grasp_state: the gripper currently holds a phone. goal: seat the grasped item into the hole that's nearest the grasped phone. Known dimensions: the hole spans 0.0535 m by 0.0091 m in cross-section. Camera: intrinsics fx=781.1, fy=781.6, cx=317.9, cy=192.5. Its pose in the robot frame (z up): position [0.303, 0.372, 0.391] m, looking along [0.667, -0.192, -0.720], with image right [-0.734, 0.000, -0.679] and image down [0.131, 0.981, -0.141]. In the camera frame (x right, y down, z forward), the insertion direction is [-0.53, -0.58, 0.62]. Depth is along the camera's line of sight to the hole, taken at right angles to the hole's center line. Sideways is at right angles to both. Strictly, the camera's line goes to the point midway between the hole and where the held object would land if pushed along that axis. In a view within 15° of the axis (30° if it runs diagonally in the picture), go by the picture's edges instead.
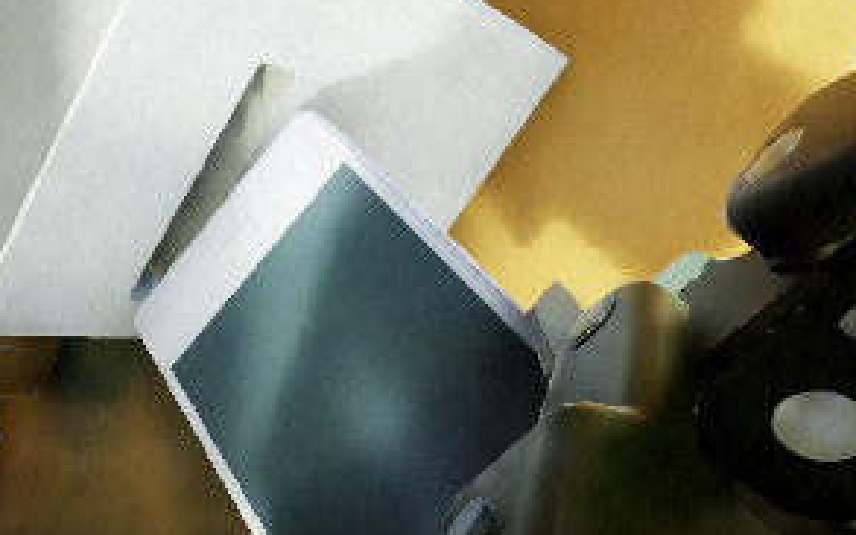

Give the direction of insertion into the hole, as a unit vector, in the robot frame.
[0.72, -0.69, 0.00]

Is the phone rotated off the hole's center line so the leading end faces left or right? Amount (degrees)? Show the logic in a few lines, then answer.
Leading end at (226, 215)
50 mm back along its center line: (383, 417)
If it were straight, that would be at (382, 419)
The difference has a component of 2.3 px right
At about 6.84 px/mm, that's 2.3 / 6.84 = 0.3 mm
Its back end leans asin(0.3 / 50) = 0° that way
So: 0°

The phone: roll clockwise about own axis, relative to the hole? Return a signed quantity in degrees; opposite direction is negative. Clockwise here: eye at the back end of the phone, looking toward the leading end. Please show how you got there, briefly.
Across its leading end, its midline runs from (144, 314) to (313, 112)
Matched to the hole, that would run from (167, 317) to (292, 102)
So it's rolled about 13° clockwise
So: 13

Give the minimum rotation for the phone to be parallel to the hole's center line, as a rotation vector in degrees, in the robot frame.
[0, 0, -1]

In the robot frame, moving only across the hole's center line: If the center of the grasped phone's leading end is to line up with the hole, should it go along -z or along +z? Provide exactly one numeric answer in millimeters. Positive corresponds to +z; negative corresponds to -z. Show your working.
Move right ≈ 0.2 mm, along [-0.59, -0.61, -0.53]
Move farther from the camera ≈ -4.5 mm, along [0.37, 0.38, -0.85]
z: 0.2 × -0.53 + -4.5 × -0.85 = 3.7 mm
So: 3.7

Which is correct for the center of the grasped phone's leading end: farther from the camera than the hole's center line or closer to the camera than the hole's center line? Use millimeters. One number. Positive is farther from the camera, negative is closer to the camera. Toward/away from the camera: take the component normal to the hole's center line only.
4.5

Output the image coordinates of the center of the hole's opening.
(209, 191)

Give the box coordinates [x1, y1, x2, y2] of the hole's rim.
[126, 60, 298, 301]

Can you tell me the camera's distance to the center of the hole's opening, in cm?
14.6 cm

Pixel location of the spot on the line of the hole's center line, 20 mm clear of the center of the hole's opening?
(261, 259)

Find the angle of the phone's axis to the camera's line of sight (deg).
49°

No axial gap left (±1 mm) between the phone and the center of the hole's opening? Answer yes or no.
No

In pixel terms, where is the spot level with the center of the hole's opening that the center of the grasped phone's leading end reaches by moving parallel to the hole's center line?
(218, 204)
